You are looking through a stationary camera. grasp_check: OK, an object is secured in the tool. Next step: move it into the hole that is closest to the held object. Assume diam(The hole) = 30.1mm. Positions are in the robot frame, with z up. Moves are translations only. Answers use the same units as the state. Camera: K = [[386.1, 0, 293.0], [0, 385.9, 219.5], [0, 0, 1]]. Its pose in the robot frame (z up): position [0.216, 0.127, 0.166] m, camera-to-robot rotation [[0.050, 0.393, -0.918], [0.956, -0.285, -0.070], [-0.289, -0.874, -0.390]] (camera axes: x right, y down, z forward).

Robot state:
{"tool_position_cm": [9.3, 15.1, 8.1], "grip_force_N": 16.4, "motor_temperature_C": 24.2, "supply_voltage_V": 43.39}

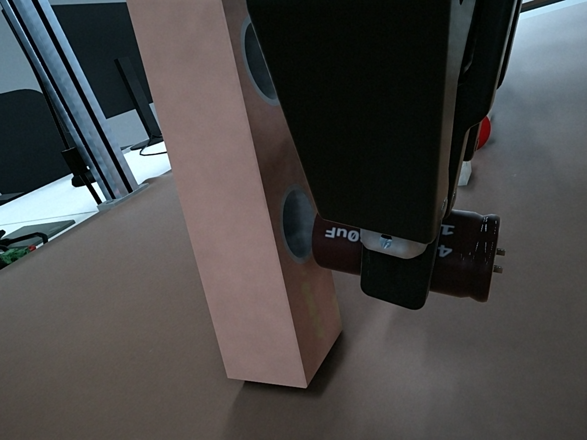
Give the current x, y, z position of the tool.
[9.3, 15.1, 8.1]
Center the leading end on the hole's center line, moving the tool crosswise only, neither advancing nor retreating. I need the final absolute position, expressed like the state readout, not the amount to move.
[8.4, 15.5, 8.1]
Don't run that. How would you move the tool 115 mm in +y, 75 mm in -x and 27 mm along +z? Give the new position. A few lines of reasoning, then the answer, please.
Now at [9.3, 15.1, 8.1]
Move by [-7.5, 11.5, 2.7]
x: 9.3 - 7.5 = 1.8
y: 15.1 + 11.5 = 26.6
z: 8.1 + 2.7 = 10.8
=> [1.8, 26.6, 10.8]
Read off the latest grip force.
16.4 N
